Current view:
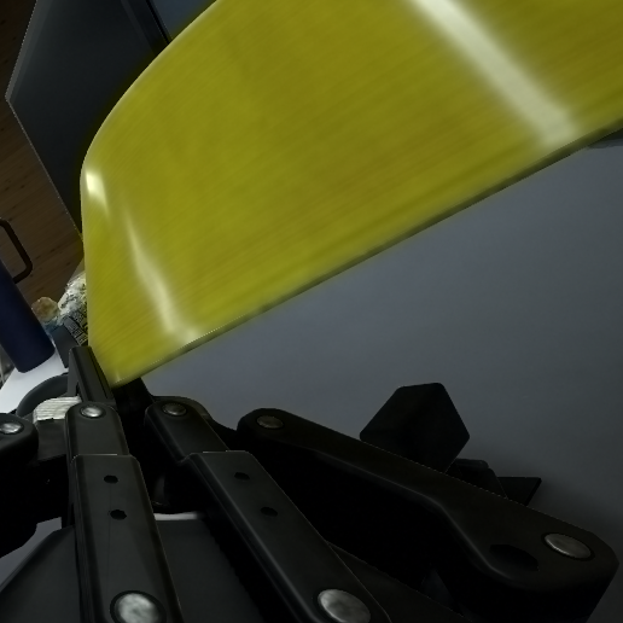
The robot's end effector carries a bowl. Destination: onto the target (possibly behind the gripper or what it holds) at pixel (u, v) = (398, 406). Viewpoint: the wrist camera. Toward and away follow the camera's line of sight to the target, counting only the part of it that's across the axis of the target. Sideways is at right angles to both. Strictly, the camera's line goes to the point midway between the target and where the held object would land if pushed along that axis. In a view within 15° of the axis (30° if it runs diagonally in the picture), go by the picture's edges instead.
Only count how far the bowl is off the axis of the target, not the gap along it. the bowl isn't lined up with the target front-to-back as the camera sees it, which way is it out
forward, toward the camera

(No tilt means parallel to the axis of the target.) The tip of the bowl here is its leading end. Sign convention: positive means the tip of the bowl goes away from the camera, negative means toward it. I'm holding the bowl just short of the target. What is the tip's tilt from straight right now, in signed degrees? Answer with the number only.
-15

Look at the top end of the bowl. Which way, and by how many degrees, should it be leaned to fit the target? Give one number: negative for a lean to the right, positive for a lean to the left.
-2°

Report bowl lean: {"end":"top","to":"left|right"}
{"end":"top","to":"left"}

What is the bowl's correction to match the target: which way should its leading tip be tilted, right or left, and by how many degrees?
Left, 2 degrees

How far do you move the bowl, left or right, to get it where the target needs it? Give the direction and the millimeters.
12.3 mm left

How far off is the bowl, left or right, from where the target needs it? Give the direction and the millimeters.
12.3 mm right

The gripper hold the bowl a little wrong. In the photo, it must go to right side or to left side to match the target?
Left side
